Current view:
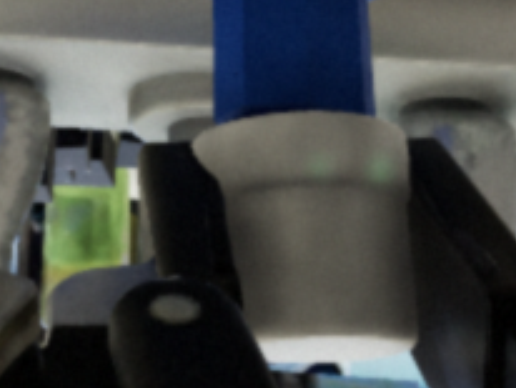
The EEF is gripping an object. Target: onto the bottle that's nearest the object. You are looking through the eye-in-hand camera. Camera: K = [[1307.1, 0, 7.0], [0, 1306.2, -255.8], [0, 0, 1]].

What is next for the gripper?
Swing the object's tail end 4 degrees left, pivoting on its leading end. Shift the object 5.9 mm away from the camera. Then push it straight on.
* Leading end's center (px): [296, 142]
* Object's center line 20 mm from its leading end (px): [317, 321]
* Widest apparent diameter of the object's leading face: 215 px
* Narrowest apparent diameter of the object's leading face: 60 px
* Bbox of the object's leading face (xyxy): [190, 109, 405, 170]
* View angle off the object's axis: 74 degrees
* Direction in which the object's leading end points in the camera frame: [0.00, -0.84, 0.54]
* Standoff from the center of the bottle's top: 3.6 mm
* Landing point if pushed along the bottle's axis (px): [295, 112]
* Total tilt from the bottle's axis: 4 degrees
